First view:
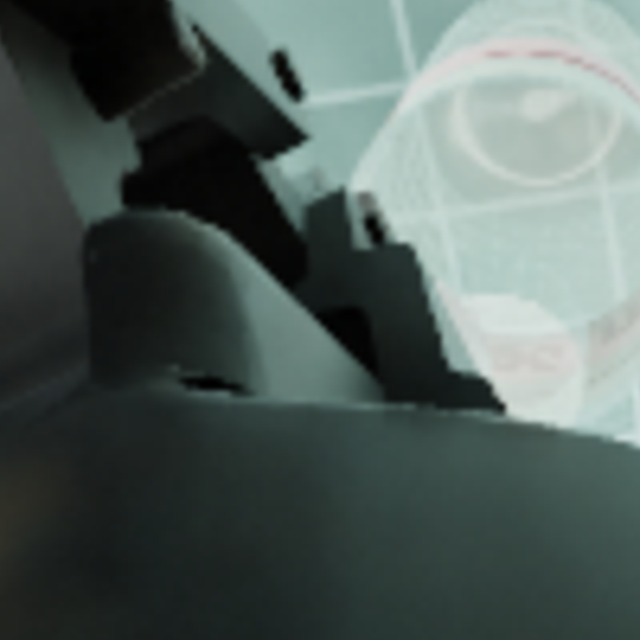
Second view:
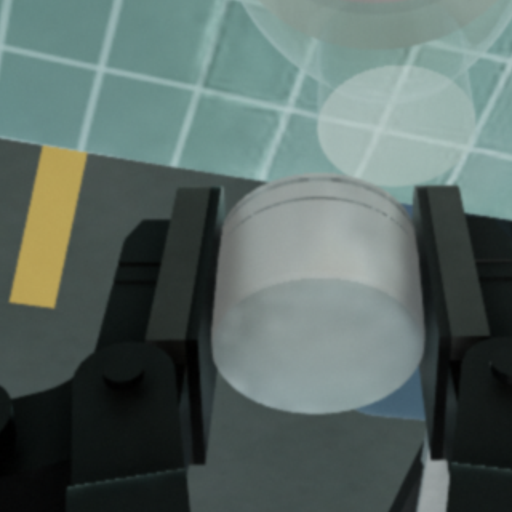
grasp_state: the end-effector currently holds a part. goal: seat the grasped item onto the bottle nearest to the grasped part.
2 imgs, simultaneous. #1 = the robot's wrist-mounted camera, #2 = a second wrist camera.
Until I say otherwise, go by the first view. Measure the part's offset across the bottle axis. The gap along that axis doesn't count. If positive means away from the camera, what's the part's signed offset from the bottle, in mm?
-3 mm
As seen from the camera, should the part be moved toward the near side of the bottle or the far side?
far
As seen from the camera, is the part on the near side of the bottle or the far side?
near
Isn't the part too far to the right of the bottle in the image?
No
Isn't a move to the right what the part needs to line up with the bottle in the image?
Yes
